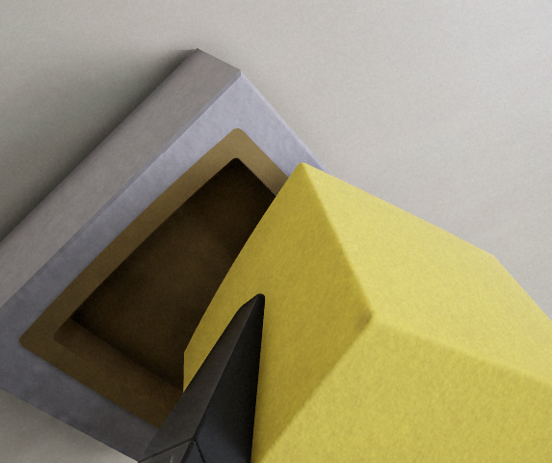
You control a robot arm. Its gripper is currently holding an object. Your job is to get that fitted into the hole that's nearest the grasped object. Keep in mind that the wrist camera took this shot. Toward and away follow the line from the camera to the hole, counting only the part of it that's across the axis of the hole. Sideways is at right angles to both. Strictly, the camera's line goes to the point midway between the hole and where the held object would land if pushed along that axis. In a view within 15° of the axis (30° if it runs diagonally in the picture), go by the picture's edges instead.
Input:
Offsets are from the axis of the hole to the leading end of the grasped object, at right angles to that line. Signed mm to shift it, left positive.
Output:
24.8 mm
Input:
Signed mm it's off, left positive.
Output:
-24.8 mm
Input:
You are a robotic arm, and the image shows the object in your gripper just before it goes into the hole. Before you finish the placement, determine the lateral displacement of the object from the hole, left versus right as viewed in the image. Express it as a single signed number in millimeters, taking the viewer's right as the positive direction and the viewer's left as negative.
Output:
+24.8 mm
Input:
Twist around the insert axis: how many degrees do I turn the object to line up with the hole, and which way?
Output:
21°, clockwise
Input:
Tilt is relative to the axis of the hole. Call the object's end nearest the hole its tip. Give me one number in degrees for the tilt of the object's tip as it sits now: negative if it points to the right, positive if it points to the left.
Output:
-14°
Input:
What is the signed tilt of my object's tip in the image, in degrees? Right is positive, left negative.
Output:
14°
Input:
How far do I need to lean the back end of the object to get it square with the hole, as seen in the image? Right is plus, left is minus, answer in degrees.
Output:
14°
